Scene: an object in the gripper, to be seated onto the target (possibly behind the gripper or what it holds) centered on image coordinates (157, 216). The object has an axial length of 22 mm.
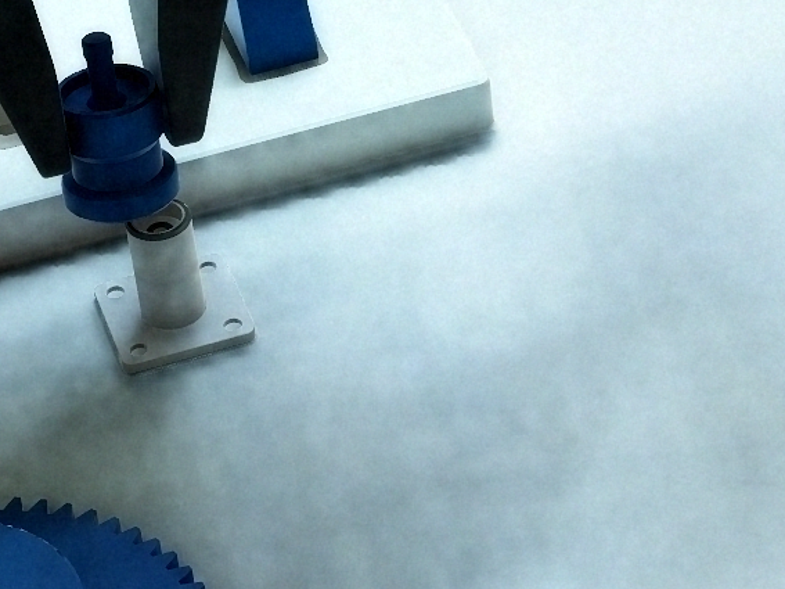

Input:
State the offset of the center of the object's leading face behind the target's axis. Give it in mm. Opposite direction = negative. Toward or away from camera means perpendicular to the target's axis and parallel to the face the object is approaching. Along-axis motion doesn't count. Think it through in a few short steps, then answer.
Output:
Bottom at (122, 194), target at (157, 216)
Gap along the axis ≈ 2.3 mm
Pushed straight on, it lands at (125, 208)
Its miss has a component of 13.4 px away from the viewer
Scale that way ≈ 4.88 px/mm
Offset = 13.4 / 4.88 = 2.7 mm
So: 2.7

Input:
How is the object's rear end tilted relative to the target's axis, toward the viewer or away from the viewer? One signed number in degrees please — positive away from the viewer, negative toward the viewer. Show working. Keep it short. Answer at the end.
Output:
Bottom at (122, 194)
20 mm back along its center line: (98, 54)
If it were straight, that would be at (99, 65)
The difference has a component of 11.9 px away from the viewer
At about 4.77 px/mm, that's 11.9 / 4.77 = 2.5 mm
Its rear end leans asin(2.5 / 20) = 7° that way, so its bottom points toward the viewer
So: 7

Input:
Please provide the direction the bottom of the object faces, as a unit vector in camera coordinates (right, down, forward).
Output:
[0.11, 0.81, 0.57]

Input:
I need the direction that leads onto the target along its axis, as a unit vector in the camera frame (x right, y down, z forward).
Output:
[0.09, 0.74, 0.67]

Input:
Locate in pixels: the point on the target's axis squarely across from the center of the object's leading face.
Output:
(155, 202)

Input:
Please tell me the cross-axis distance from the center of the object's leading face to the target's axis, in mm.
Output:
4.7 mm
